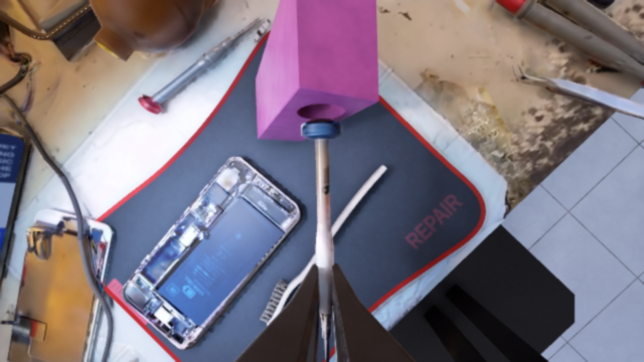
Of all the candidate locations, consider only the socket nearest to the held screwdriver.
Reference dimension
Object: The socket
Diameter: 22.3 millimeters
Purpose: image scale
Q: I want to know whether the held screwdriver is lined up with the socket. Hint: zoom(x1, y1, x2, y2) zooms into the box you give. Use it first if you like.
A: zoom(170, 60, 420, 310)
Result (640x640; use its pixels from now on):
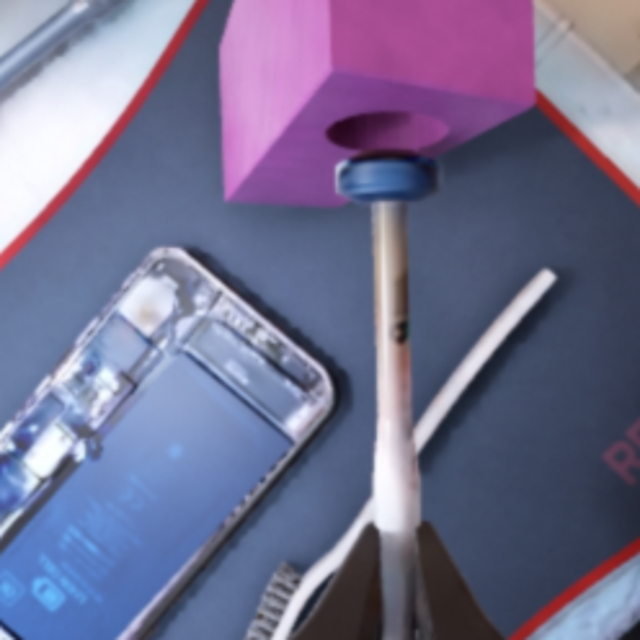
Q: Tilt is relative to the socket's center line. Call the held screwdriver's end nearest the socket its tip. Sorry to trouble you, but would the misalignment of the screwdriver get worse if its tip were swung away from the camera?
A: No
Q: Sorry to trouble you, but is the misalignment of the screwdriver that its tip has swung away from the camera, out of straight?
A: No
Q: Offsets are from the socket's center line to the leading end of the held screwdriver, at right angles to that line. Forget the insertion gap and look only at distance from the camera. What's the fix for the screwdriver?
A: Move it away from the camera.
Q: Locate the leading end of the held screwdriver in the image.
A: (388, 154)
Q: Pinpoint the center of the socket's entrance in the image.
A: (386, 134)
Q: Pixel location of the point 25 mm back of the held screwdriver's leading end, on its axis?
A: (391, 295)
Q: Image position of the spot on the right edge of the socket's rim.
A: (447, 132)
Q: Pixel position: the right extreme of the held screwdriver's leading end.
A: (436, 153)
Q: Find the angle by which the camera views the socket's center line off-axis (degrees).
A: 72
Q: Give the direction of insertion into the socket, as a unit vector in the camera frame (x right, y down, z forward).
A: [-0.03, -1.00, -0.02]
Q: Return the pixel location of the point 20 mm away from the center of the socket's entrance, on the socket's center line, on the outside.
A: (390, 243)
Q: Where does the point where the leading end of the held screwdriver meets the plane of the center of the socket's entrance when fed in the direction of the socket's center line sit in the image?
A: (387, 128)
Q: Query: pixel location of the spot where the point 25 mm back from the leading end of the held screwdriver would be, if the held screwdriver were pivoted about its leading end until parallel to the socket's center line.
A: (392, 295)
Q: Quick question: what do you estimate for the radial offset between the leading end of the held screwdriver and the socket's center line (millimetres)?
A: 3.1
